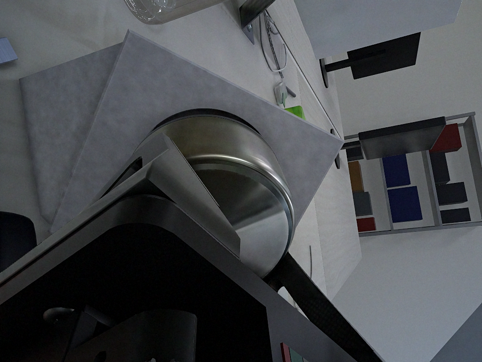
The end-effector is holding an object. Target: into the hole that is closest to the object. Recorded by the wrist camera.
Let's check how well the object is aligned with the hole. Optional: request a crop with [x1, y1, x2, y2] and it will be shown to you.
[80, 40, 360, 320]
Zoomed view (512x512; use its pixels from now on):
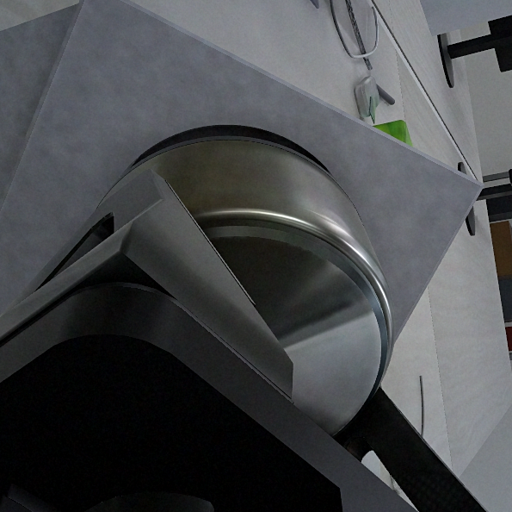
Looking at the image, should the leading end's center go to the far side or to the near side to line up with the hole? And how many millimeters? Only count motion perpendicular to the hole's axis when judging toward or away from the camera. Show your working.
Leading end at [228, 269], hole at [229, 258]
Gap along the axis ≈ 13.5 mm
Pushed straight in, it lands at [229, 254]
Its miss has a component of 4.2 px to the near side
Scale that way ≈ 3.55 px/mm
Offset = 4.2 / 3.55 = 1.2 mm
Answer: Far side, 1.2 mm
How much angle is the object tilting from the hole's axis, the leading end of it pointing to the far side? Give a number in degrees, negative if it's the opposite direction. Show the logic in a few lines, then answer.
Leading end at [228, 269]
10 mm back along its center line: [229, 291]
If it were straight, that would be at [227, 281]
The difference has a component of 10.1 px to the far side
At about 3.99 px/mm, that's 10.1 / 3.99 = 2.5 mm
Its rear end leans asin(2.5 / 10) = 14° that way, so its leading end points to the near side
Answer: -14
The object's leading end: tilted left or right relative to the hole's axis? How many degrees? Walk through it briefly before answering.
Leading end at [228, 269]
10 mm back along its center line: [229, 291]
If it were straight, that would be at [227, 281]
The difference has a component of 2.6 px right
At about 4.22 px/mm, that's 2.6 / 4.22 = 0.6 mm
Its rear end leans asin(0.6 / 10) = 3° that way, so its leading end points left
Answer: Left, 3°
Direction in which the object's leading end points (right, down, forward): [-0.12, -0.51, 0.85]
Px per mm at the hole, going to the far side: 3.5
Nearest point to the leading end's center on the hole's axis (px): [228, 273]
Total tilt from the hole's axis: 15°
